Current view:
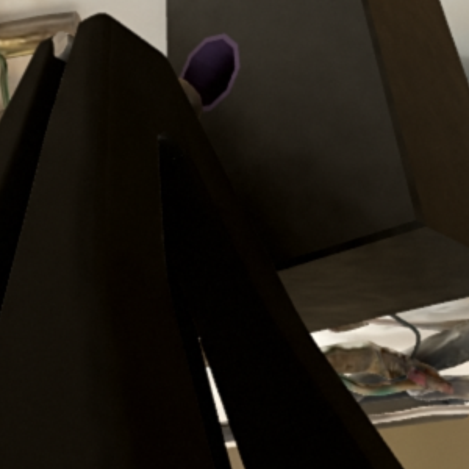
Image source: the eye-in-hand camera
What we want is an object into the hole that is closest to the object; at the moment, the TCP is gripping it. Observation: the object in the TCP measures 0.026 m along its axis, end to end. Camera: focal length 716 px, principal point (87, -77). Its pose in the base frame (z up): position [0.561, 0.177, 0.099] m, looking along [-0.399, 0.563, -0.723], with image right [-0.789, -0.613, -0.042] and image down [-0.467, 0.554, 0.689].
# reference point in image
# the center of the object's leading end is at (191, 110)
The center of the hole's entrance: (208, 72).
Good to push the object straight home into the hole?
No. Tilt the object's rear end 12° away from the camera, pivoting on its leading end. Move the object 5.8 mm up in the image and 3.7 mm away from the camera. Then slide it straight in.
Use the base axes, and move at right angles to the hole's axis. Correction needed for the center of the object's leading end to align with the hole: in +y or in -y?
-y
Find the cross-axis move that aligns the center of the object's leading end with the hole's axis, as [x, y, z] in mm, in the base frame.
[0.0, -1.3, -6.8]
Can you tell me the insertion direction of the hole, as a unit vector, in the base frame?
[-1.00, 0.00, 0.00]
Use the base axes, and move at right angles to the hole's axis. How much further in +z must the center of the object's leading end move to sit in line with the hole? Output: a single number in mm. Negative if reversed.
-6.8
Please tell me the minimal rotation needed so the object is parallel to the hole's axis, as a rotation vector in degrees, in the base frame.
[0, 9, 9]
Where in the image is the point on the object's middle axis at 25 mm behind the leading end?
(64, 49)
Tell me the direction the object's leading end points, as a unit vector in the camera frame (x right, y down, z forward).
[0.68, 0.44, 0.58]
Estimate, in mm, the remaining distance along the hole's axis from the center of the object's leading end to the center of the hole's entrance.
2.7 mm
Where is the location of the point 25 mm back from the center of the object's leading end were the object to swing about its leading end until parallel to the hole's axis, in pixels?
(43, 37)
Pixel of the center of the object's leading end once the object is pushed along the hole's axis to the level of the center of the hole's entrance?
(205, 117)
